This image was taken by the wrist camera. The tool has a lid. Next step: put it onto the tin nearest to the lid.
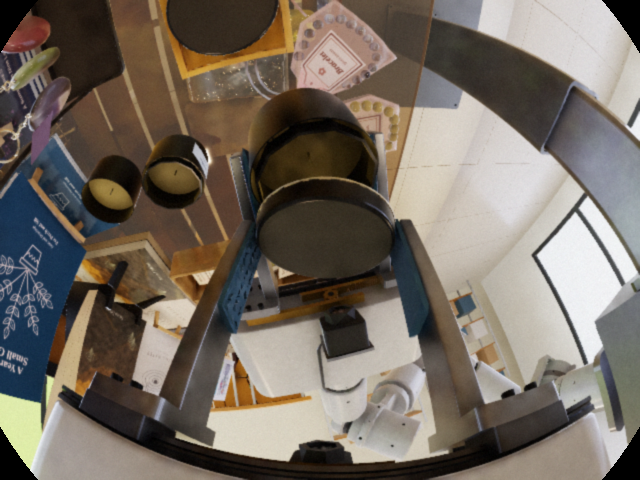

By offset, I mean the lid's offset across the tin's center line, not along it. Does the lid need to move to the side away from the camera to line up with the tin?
No

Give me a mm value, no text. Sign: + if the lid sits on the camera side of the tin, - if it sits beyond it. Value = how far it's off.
-16.9

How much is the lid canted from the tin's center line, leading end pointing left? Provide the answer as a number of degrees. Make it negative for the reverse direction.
-15

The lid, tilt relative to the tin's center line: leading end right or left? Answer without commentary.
right

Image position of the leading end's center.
[325, 229]

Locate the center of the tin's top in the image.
[318, 184]

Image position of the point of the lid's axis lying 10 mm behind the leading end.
[325, 246]

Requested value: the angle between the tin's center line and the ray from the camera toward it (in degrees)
42 deg

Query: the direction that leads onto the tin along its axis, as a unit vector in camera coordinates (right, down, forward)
[-0.23, -0.78, 0.58]

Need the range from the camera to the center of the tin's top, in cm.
12.1 cm

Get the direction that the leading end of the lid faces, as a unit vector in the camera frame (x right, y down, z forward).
[0.03, -0.81, 0.58]

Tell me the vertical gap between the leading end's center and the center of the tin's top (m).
0.0139 m

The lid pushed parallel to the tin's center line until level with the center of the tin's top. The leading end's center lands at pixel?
[319, 209]

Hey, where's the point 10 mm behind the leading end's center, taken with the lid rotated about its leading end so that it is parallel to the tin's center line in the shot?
[331, 246]
